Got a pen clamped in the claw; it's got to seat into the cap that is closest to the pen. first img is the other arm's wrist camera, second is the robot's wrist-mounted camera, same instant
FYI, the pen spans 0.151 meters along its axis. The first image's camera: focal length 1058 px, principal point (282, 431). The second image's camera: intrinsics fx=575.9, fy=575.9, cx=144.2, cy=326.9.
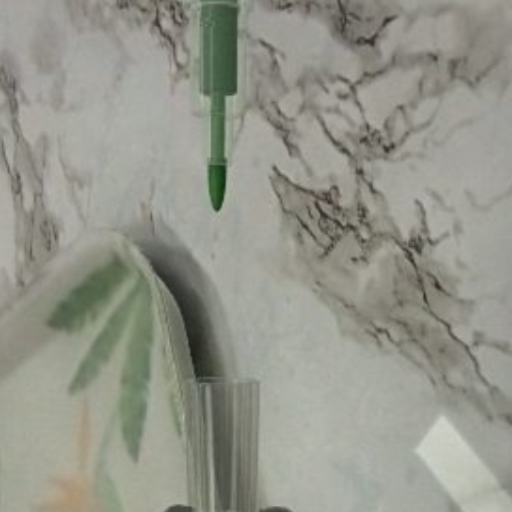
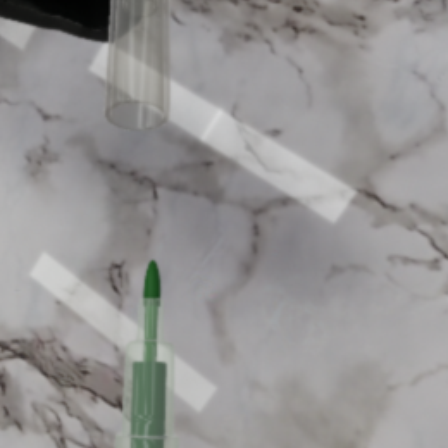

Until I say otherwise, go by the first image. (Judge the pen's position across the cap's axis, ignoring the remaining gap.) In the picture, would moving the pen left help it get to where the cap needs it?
No
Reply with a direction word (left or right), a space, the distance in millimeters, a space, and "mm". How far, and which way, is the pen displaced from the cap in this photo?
left 1 mm
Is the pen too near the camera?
No
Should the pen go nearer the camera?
Yes
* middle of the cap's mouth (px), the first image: (221, 381)
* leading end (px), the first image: (216, 212)
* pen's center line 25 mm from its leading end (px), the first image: (218, 24)
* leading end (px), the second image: (153, 259)
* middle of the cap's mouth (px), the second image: (137, 116)
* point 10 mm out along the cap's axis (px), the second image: (135, 177)
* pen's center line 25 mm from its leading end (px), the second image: (148, 422)
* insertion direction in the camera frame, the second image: [0.03, -0.99, 0.11]
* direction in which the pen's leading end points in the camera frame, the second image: [0.03, -0.99, 0.10]
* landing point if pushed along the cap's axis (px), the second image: (156, 117)
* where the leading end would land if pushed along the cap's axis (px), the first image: (217, 379)
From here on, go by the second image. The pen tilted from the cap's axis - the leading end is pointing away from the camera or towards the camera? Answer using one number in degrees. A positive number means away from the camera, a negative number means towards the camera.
-0.6
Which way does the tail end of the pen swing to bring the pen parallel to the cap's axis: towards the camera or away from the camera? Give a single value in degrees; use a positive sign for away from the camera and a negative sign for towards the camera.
-0.6
